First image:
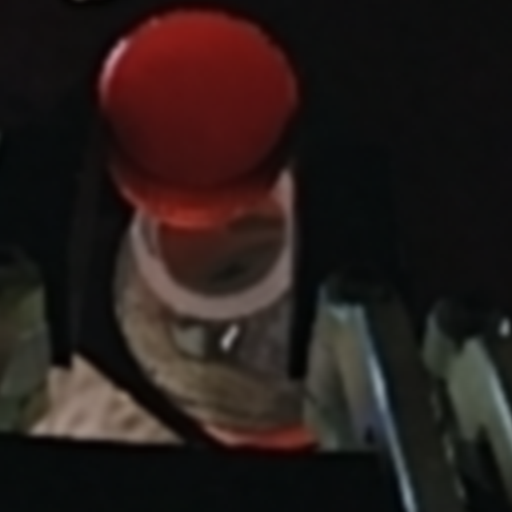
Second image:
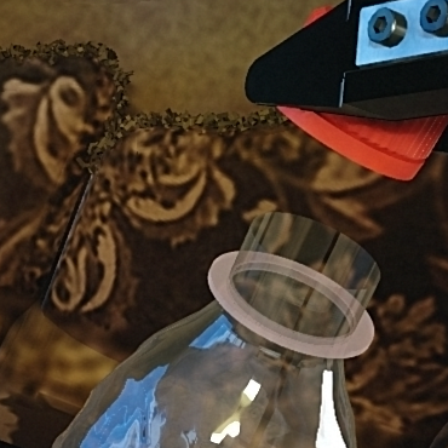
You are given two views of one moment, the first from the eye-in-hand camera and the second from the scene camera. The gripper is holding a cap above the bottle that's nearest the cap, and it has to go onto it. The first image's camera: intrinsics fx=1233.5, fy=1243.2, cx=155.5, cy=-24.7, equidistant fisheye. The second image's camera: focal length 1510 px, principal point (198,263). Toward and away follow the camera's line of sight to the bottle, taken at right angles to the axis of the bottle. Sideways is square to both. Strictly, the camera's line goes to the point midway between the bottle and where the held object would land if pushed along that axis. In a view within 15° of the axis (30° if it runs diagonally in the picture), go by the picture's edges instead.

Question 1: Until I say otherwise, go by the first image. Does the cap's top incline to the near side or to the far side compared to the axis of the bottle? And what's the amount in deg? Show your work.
Bottom at (196,135)
10 mm back along its center line: (197,114)
If it were straight, that would be at (185,113)
The difference has a component of 5.3 px to the near side
At about 5.99 px/mm, that's 5.3 / 5.99 = 0.9 mm
Its top leans asin(0.9 / 10) = 5° that way, so its bottom points to the far side
Answer: 5 deg to the near side
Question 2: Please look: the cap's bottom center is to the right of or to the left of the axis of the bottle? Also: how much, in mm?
4.2 mm right
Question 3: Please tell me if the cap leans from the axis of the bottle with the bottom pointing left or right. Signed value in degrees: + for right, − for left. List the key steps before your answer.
Bottom at (196,135)
10 mm back along its center line: (197,114)
If it were straight, that would be at (185,113)
The difference has a component of 10.4 px right
At about 6.48 px/mm, that's 10.4 / 6.48 = 1.6 mm
Its top leans asin(1.6 / 10) = 9° that way, so its bottom points left
Answer: -9
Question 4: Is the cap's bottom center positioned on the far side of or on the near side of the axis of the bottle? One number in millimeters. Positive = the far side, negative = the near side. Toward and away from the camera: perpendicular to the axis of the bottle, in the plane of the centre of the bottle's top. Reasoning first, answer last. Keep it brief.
The first image: bottom at (196,135), bottle at (219,229)
The second image: bottom at (340,132), bottle at (293,298)
Let g be the gap along the axis, d the offset away from the first image's camera, and s the offset to the right in the first image
s ≈ 4.2 mm
In the first image it looks 15.0 mm out along the axis: 0.3 g + 0.95 d - 0.03 s = 15.0
In the second image it looks 30.3 mm out along the axis: 0.9 g + 0.11 d + 0.42 s = 30.3
Solving: g = 31.0 mm, d = 6.1 mm
Answer: 6.1
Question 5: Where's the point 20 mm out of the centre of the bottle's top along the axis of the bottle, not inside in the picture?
(201,198)
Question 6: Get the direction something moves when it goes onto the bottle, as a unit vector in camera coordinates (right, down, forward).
[0.20, 0.45, 0.87]
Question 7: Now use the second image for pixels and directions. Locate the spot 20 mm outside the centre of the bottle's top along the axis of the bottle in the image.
(335,206)
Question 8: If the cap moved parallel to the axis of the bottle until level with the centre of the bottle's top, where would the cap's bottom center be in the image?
(275,276)
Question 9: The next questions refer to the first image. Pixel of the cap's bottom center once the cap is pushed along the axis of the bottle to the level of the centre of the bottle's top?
(224,191)
